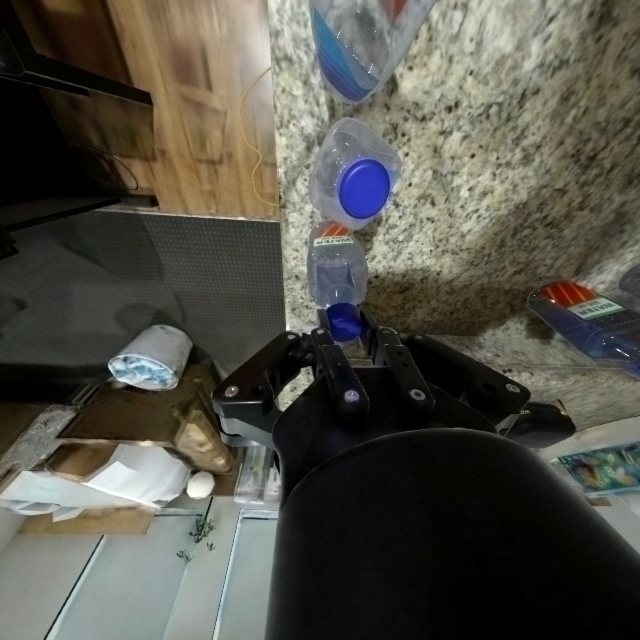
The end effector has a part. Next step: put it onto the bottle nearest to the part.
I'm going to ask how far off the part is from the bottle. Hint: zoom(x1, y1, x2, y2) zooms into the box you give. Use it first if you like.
zoom(290, 250, 390, 350)
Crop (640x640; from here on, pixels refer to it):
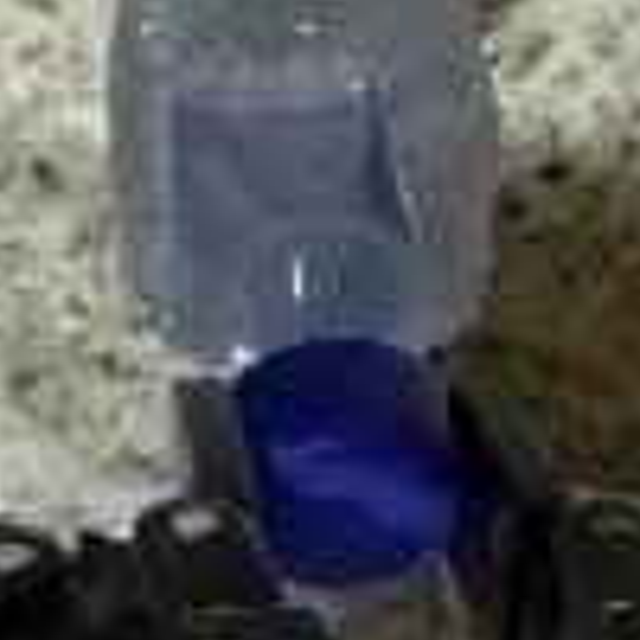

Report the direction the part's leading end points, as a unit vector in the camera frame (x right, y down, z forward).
[-0.04, -0.69, 0.72]

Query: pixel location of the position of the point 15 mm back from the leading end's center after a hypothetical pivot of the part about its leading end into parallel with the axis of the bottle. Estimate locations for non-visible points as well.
[338, 499]

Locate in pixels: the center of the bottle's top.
[335, 369]

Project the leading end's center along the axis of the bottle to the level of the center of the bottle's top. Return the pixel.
[320, 371]

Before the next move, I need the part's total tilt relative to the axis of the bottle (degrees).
4.0°
